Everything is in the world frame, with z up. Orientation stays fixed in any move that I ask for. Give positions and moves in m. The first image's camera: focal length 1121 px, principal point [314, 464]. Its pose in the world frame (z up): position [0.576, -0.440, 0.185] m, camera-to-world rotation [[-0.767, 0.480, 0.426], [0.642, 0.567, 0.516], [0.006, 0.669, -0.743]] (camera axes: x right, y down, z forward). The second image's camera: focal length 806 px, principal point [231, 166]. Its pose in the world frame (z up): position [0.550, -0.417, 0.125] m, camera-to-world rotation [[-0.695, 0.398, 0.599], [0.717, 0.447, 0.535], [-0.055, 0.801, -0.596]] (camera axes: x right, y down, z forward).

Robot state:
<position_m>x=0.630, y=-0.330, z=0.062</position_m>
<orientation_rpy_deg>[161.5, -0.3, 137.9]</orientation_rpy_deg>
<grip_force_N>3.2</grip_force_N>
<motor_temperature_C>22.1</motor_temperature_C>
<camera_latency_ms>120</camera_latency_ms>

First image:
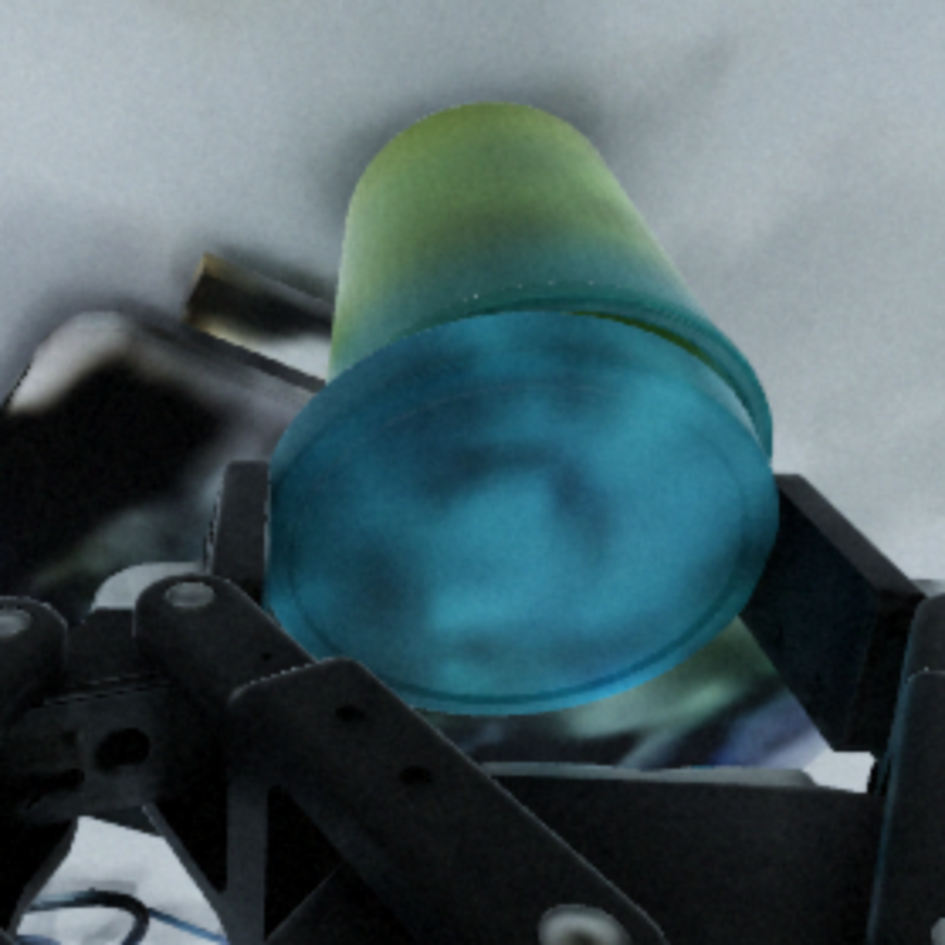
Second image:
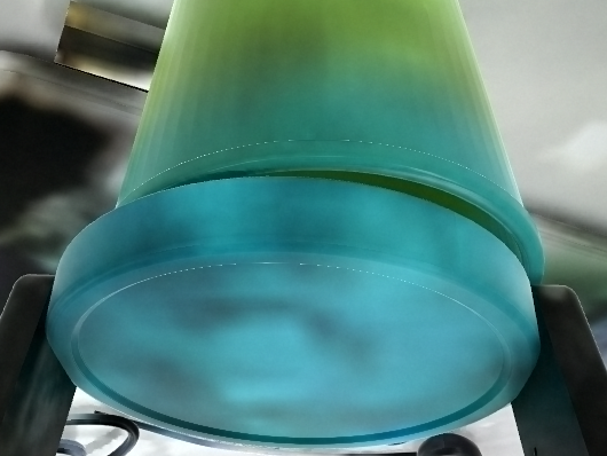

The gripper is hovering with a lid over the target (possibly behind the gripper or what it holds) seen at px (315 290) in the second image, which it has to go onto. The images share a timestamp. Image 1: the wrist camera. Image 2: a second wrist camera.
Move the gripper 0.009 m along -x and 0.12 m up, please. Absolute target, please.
x=0.621, y=-0.330, z=0.182
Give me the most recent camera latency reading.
120 ms
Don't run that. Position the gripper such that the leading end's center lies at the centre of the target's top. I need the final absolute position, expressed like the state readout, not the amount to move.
x=0.624, y=-0.331, z=0.061
